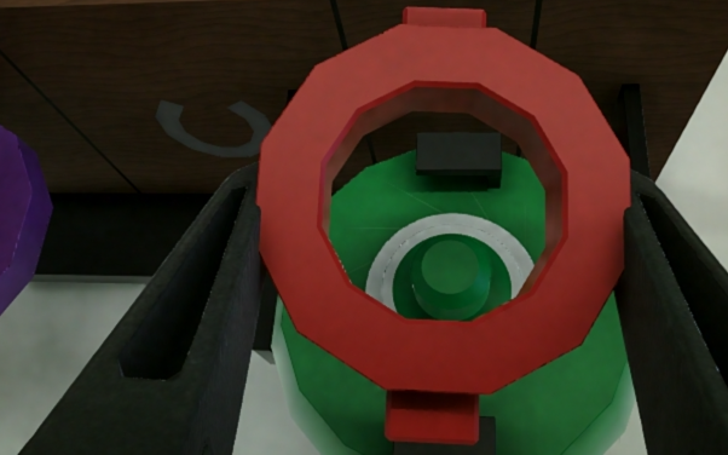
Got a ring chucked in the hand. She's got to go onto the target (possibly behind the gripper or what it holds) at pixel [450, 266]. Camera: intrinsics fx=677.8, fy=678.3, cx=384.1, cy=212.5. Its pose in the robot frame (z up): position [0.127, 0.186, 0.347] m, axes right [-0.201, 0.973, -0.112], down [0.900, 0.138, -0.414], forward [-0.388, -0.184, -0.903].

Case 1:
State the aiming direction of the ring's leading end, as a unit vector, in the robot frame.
[-0.21, -0.15, -0.97]

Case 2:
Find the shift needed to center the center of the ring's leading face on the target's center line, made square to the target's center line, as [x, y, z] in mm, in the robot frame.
[-5.7, 0.4, 0.0]

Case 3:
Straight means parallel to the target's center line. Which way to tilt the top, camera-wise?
Away from the camera.

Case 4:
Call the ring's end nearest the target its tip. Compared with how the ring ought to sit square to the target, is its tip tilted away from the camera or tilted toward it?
Away from the camera

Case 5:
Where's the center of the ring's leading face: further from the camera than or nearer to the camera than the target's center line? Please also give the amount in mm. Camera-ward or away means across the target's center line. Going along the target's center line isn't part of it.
5.5 mm nearer

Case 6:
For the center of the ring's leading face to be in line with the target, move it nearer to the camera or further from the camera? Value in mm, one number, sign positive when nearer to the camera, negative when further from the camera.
-5.5

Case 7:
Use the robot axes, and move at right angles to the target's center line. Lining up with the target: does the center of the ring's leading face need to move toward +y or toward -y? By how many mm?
0.4 mm +y

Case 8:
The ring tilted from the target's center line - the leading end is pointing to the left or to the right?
left

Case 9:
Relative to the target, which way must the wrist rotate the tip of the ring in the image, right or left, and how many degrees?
Right, 5 degrees
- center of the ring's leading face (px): x=437, y=215
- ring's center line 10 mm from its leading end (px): x=441, y=204
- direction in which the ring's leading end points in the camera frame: [0.01, 0.19, 0.98]
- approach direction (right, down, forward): [0.11, 0.41, 0.90]
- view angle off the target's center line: 20°

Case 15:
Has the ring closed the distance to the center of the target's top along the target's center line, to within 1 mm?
no
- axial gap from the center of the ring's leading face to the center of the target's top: 43.0 mm
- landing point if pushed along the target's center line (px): x=444, y=288
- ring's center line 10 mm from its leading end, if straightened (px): x=434, y=191
